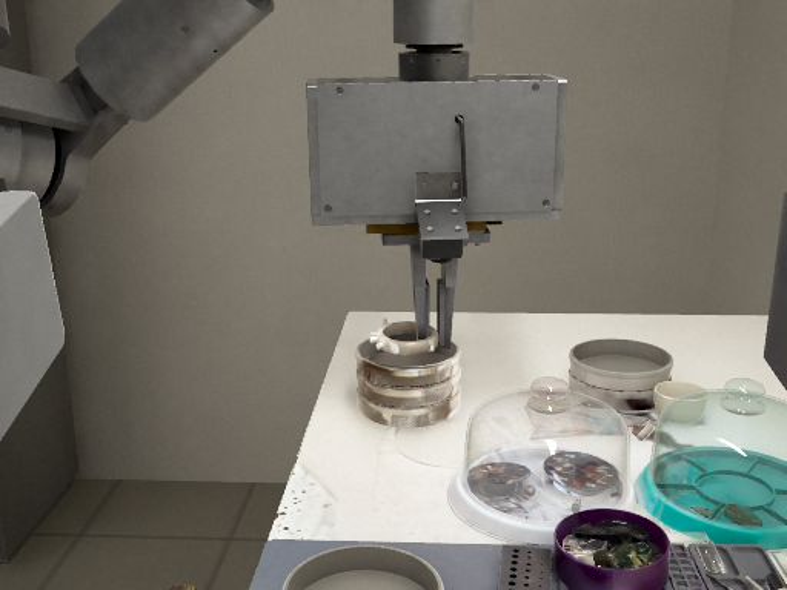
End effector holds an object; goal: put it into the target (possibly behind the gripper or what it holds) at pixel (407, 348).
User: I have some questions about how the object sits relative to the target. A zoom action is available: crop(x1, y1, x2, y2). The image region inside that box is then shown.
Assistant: crop(290, 260, 480, 450)
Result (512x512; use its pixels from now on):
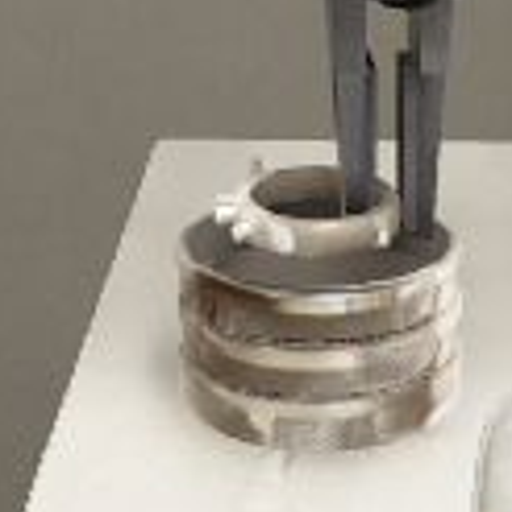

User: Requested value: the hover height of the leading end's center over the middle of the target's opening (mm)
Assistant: 2.9 mm

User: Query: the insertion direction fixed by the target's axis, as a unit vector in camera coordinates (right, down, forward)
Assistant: [0.01, 0.96, 0.29]

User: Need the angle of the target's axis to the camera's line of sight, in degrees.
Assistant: 70°

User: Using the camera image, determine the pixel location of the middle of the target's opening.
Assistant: (317, 239)

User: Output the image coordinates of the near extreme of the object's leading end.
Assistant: (317, 260)

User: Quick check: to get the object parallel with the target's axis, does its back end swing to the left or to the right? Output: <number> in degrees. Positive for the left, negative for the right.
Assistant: 0

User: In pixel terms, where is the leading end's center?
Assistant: (317, 227)

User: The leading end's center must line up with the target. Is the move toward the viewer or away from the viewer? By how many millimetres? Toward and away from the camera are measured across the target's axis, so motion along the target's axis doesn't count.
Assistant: Can't tell exactly from this view: probably between 8.0 mm toward and 5.0 mm away. A closer look or another angle would help.

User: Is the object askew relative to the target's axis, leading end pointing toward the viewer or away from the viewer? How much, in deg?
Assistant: Away, 3°

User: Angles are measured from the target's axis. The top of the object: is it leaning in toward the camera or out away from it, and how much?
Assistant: In toward the camera, 3 degrees

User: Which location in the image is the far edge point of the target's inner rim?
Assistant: (317, 196)

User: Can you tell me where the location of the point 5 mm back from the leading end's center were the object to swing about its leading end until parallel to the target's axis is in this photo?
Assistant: (317, 208)

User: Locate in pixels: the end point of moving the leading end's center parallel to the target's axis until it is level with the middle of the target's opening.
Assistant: (317, 239)

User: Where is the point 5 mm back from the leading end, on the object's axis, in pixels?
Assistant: (317, 208)

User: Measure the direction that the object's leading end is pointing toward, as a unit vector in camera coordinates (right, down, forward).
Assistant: [0.00, 0.94, 0.34]
